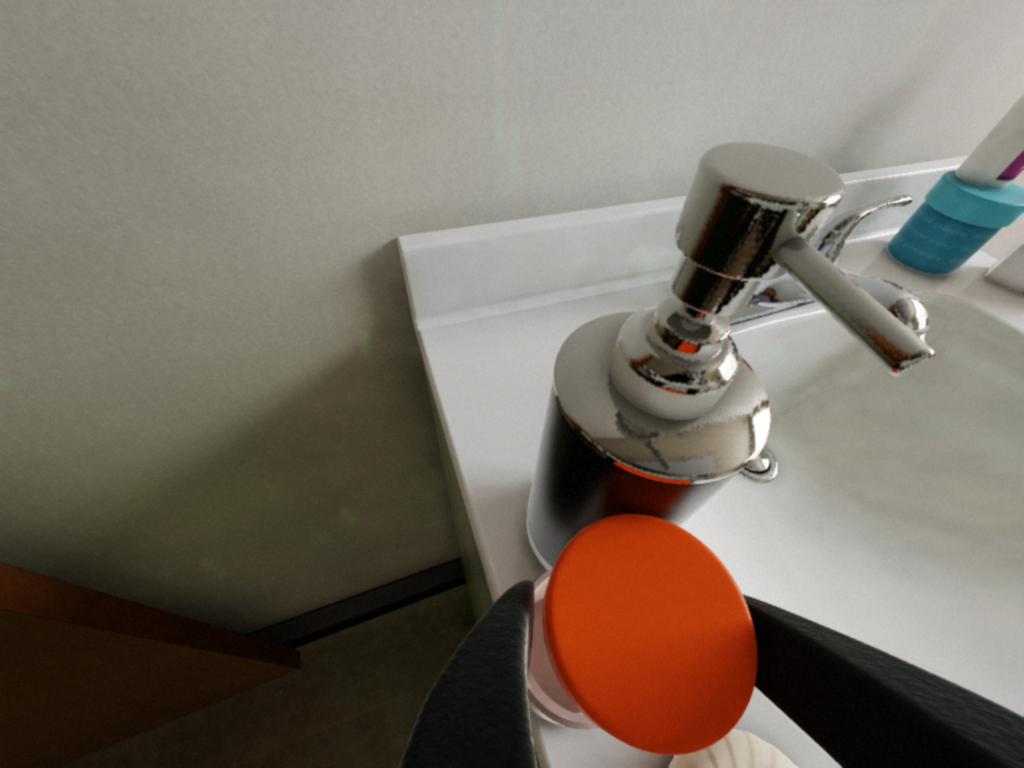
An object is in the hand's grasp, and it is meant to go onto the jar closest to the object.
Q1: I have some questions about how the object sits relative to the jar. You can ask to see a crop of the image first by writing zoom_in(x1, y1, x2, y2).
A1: zoom_in(400, 408, 760, 768)
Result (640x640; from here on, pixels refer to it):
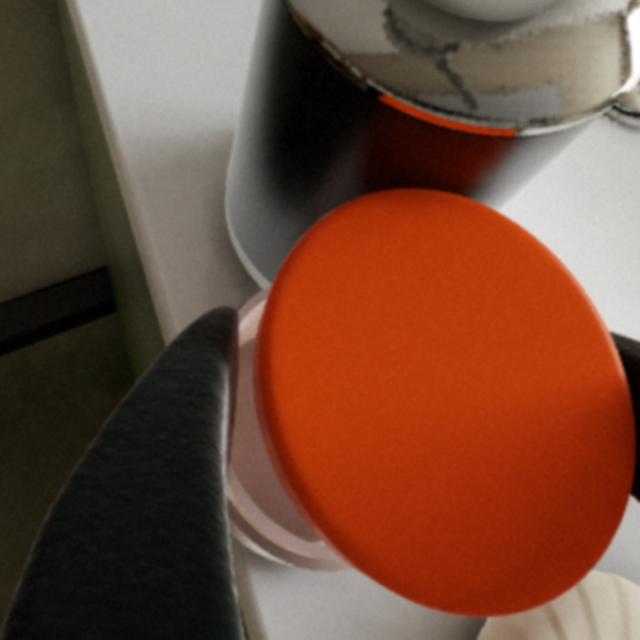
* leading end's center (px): (415, 381)
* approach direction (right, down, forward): [-0.05, 0.63, 0.78]
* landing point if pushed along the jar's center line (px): (366, 409)
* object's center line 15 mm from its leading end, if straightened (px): (443, 365)
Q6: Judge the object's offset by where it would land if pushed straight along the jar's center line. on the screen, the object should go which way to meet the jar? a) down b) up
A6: b
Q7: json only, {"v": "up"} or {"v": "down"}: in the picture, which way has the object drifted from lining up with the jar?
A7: {"v": "down"}
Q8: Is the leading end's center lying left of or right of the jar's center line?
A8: right
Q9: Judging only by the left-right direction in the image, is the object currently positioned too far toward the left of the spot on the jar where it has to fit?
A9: No
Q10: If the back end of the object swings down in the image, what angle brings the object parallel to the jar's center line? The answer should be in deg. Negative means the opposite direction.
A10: -2.8
